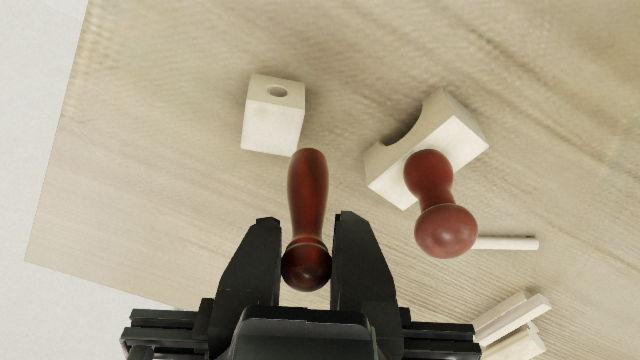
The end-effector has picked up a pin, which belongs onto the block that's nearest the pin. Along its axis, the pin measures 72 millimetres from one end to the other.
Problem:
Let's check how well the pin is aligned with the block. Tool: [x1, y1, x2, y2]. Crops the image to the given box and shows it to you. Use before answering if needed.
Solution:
[190, 20, 420, 250]
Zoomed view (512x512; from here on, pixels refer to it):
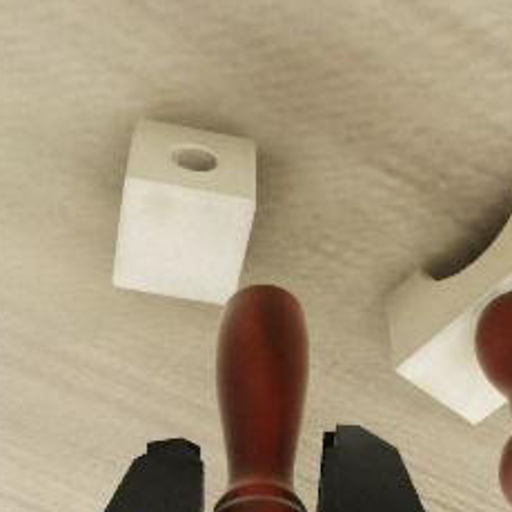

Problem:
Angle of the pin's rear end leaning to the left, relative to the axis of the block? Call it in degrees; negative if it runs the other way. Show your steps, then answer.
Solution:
Leading end at (263, 317)
50 mm back along its center line: (260, 487)
If it were straight, that would be at (258, 497)
The difference has a component of 0.8 px to the right
At about 5.86 px/mm, that's 0.8 / 5.86 = 0.1 mm
Its rear end leans asin(0.1 / 50) = 0° that way
Answer: 0

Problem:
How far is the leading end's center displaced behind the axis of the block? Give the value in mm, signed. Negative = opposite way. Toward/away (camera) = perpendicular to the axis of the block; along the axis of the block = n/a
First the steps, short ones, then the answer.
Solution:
Leading end at (263, 317), block at (181, 247)
Gap along the axis ≈ 19.8 mm
Pushed straight on, it lands at (264, 264)
Its miss has a component of 8.6 px away from the viewer
Scale that way ≈ 3.68 px/mm
Offset = 8.6 / 3.68 = 2.3 mm
Answer: +2.3

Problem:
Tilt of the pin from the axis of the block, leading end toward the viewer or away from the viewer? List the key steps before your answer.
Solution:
If it were straight, the pin would be seen about 38° from end-on
It's seen about 35° from end-on
Its rear end leans 38 - 35 = 3° toward the viewer, so its leading end points away from the viewer
Answer: Away
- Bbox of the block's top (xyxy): [111, 179, 256, 309]
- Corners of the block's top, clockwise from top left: (124, 179), (256, 203), (232, 309), (111, 288)
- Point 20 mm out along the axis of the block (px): (173, 301)
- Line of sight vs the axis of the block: 34°
